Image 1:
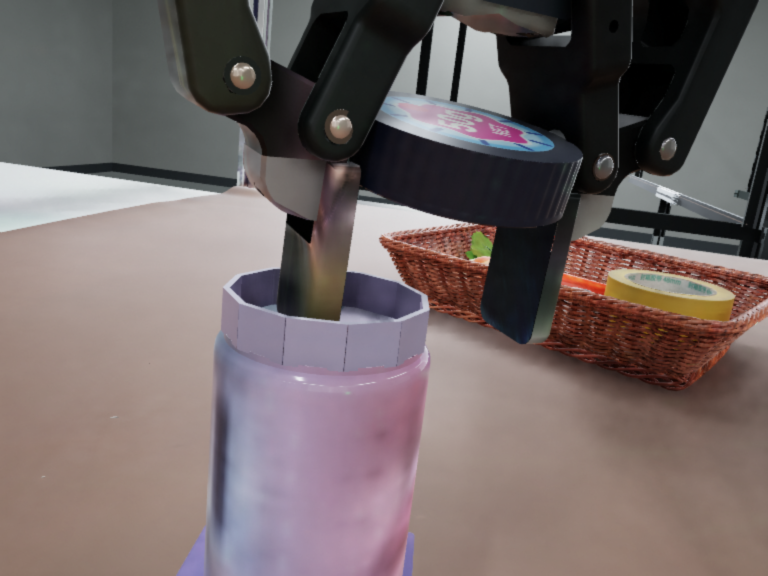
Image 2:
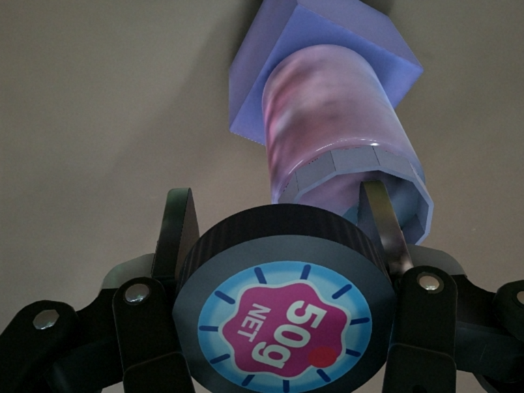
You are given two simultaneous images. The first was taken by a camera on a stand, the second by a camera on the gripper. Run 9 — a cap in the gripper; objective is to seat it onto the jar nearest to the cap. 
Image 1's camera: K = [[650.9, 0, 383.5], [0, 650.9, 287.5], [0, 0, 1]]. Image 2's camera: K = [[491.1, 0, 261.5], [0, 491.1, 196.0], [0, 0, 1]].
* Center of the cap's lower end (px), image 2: (282, 294)
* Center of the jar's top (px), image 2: (356, 228)

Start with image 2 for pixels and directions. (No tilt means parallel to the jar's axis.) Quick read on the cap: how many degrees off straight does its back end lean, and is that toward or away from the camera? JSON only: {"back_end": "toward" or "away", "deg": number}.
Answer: {"back_end": "toward", "deg": 13}
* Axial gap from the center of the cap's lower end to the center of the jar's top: 26.1 mm
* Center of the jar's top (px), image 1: (329, 291)
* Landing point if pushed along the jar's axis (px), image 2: (274, 222)
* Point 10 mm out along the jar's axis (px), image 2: (363, 252)
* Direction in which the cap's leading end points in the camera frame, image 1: [-0.21, 0.88, 0.43]
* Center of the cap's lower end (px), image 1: (447, 182)
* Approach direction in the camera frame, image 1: [-0.11, 0.96, 0.25]
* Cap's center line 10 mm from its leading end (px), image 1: (459, 138)
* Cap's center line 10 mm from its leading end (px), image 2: (284, 321)
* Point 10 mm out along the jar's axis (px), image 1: (333, 247)
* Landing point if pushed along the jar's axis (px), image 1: (433, 294)

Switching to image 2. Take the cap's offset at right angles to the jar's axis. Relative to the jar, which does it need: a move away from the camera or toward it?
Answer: away

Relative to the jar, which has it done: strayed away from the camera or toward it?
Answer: toward
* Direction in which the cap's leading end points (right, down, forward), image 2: [-0.02, -0.46, 0.89]
